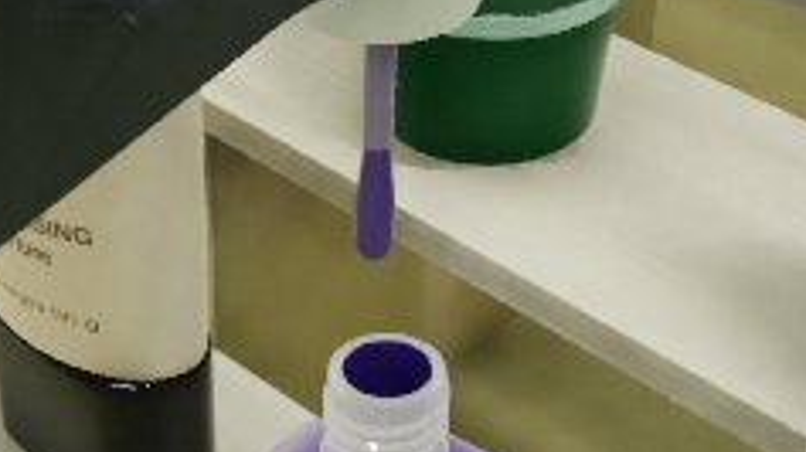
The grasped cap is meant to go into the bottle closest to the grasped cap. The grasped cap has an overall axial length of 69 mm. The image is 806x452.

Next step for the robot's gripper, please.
It's lined up and straight, so push it straight in.
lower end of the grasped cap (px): (373, 252)
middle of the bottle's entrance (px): (387, 367)
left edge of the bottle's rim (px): (342, 366)
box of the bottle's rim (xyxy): [343, 339, 431, 396]
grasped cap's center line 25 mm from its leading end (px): (381, 22)
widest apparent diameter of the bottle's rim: 88 px
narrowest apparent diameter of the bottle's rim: 57 px
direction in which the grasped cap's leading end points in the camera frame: [0.06, 0.74, 0.67]
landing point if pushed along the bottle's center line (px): (370, 371)
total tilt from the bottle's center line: 1 degree
